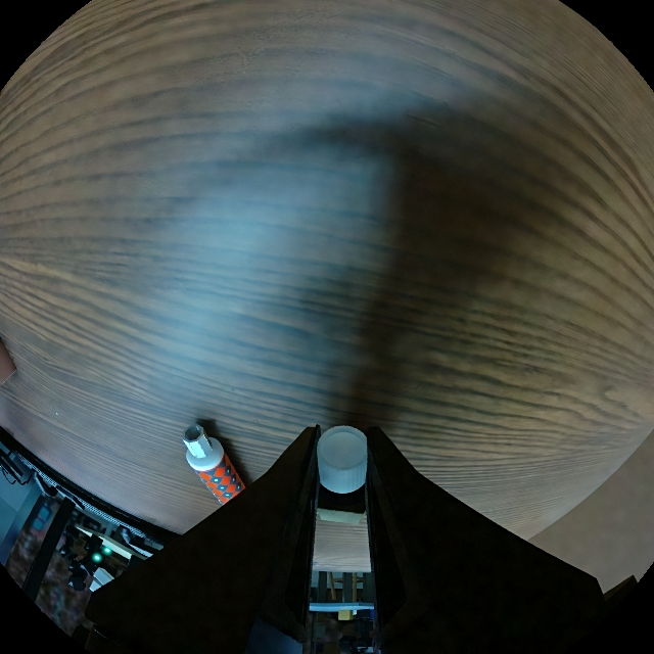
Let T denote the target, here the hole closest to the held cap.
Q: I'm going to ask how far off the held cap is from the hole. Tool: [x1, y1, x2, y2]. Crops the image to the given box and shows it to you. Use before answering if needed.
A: [290, 430, 410, 550]
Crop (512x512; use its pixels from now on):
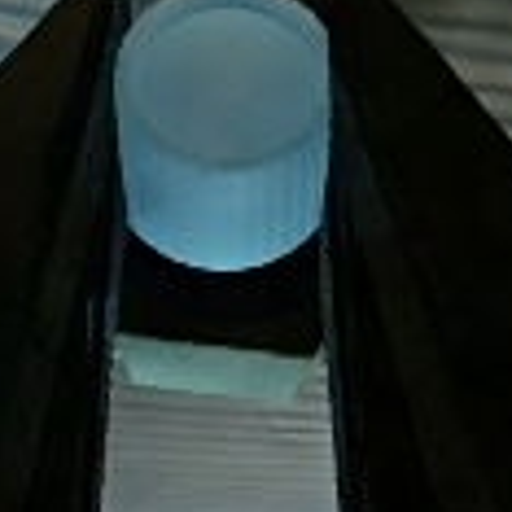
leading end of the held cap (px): (224,170)
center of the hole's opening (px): (235,195)
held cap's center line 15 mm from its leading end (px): (227,86)
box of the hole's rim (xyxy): [125, 98, 345, 297]
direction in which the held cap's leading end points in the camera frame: [0.03, 0.80, 0.60]
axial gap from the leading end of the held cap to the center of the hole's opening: 6.0 mm
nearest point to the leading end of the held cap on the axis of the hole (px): (236,173)
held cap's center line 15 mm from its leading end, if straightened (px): (226,103)
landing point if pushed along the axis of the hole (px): (224,192)
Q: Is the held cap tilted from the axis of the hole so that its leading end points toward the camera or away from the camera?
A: toward
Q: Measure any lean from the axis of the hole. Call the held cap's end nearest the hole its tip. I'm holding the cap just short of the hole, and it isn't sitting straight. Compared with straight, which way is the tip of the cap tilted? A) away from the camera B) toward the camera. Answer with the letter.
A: B
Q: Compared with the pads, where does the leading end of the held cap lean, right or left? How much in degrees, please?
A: left, 1.1 deg
